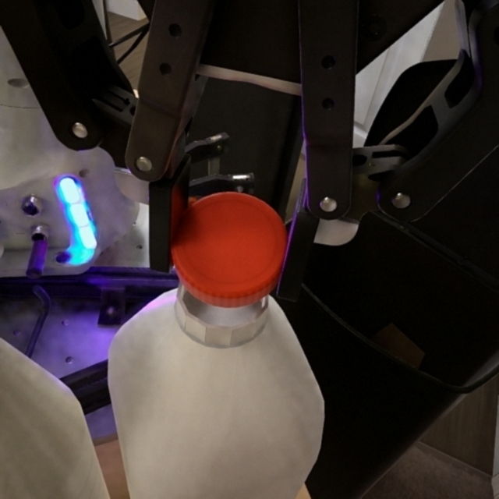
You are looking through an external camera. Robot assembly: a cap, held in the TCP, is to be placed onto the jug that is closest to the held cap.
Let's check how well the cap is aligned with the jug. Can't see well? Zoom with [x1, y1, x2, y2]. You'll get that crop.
[160, 200, 360, 400]
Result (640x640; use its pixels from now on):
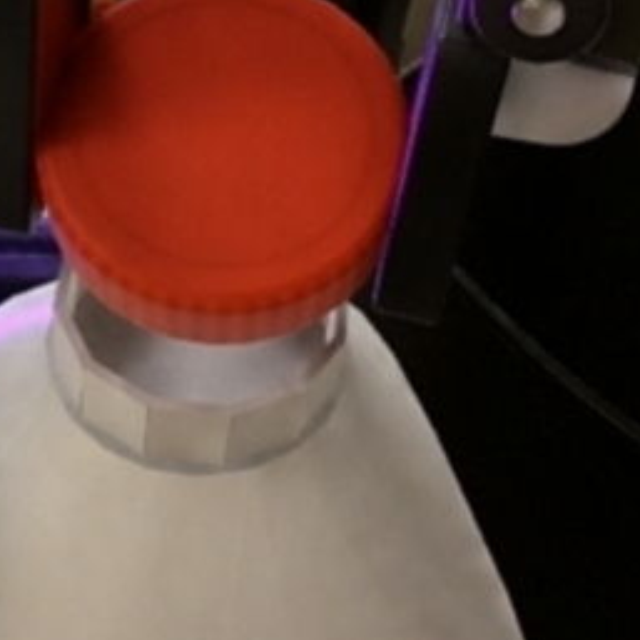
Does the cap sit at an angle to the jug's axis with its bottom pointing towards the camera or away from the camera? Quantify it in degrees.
away, 20 deg
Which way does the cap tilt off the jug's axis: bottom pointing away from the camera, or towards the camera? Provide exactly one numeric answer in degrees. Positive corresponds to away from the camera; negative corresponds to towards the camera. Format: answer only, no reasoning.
20
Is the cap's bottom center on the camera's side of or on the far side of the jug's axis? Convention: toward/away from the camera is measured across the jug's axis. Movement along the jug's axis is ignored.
far side
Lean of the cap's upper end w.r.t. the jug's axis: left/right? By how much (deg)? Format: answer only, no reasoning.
left, 2 deg
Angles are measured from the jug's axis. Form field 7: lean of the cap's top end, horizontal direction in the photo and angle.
Left, 2°
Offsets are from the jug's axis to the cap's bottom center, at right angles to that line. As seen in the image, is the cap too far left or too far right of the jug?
Too far right
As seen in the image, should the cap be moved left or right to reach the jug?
Left
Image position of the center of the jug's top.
(203, 291)
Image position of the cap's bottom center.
(224, 180)
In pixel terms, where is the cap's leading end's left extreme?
(48, 162)
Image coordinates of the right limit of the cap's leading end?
(399, 197)
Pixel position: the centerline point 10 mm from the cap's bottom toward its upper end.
(225, 140)
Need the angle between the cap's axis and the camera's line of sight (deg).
25 deg
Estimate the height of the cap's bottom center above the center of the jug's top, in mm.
11.5 mm
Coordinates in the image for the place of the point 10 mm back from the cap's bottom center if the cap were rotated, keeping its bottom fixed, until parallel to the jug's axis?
(231, 115)
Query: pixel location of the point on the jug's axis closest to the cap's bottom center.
(211, 223)
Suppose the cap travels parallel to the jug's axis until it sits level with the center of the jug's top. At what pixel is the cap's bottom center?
(215, 247)
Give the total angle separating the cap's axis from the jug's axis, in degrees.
20 deg
